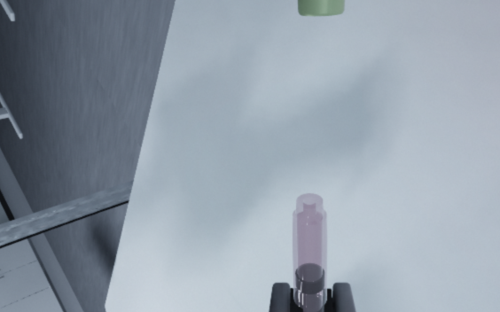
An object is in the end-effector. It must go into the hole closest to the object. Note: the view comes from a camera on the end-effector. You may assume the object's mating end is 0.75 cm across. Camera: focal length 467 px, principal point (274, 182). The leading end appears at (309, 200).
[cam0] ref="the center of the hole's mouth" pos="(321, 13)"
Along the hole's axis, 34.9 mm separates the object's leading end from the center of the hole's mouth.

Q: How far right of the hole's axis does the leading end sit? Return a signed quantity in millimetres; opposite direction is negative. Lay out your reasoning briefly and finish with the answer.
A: Leading end at (309, 200), hole at (321, 13)
Gap along the axis ≈ 34.9 mm
Pushed straight in, it lands at (307, 18)
Its miss has a component of 14.1 px left
Scale that way ≈ 5.72 px/mm
Offset = 14.1 / 5.72 = 2.5 mm
Answer: -2.5

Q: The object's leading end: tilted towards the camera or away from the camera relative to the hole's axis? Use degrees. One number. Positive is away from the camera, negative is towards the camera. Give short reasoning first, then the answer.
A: Leading end at (309, 200)
20 mm back along its center line: (310, 274)
If it were straight, that would be at (310, 280)
The difference has a component of 6.3 px away from the camera
At about 2.78 px/mm, that's 6.3 / 2.78 = 2.3 mm
Its back end leans asin(2.3 / 20) = 7° that way, so its leading end points towards the camera
Answer: -7

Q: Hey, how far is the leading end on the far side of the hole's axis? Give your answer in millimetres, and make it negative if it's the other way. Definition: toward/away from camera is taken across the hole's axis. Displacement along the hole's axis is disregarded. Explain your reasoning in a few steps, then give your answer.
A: Leading end at (309, 200), hole at (321, 13)
Gap along the axis ≈ 34.9 mm
Pushed straight in, it lands at (307, 18)
Its miss has a component of 4.5 px towards the camera
Scale that way ≈ 0.66 px/mm
Offset = 4.5 / 0.66 = 6.8 mm
Answer: -6.8
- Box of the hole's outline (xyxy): [301, 11, 341, 16]
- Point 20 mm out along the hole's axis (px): (321, 119)
